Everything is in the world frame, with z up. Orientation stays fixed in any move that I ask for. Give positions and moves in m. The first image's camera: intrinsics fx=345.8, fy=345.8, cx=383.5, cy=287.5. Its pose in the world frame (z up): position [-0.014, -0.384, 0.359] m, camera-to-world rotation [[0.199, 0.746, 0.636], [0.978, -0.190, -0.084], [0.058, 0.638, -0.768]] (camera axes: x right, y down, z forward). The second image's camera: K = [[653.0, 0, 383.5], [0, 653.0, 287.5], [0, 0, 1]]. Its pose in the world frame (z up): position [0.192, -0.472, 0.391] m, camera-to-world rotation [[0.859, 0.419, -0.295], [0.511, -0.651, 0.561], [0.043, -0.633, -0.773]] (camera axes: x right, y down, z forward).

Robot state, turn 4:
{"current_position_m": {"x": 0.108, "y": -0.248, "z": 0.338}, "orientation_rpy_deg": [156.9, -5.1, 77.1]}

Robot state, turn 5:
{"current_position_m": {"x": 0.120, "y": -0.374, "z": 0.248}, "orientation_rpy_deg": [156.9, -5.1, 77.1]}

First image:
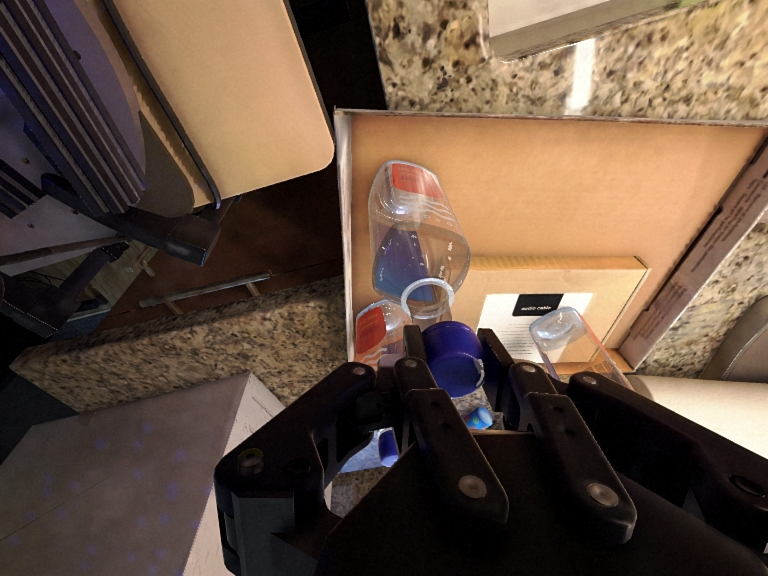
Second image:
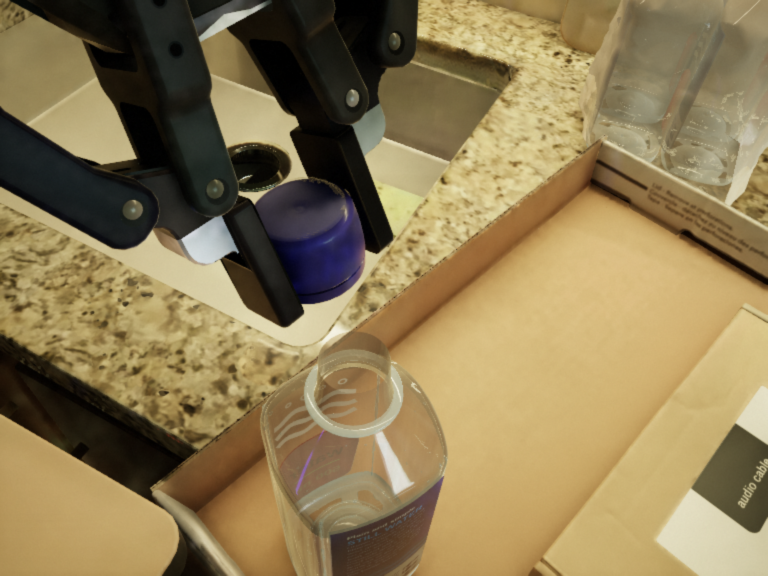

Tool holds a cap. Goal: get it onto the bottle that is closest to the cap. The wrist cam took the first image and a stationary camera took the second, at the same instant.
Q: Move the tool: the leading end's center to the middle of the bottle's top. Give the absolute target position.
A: {"x": 0.136, "y": -0.377, "z": 0.216}
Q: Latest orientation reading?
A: [156.9, -5.1, 77.1]
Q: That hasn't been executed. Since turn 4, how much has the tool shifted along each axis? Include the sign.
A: {"x": 0.012, "y": -0.126, "z": -0.090}
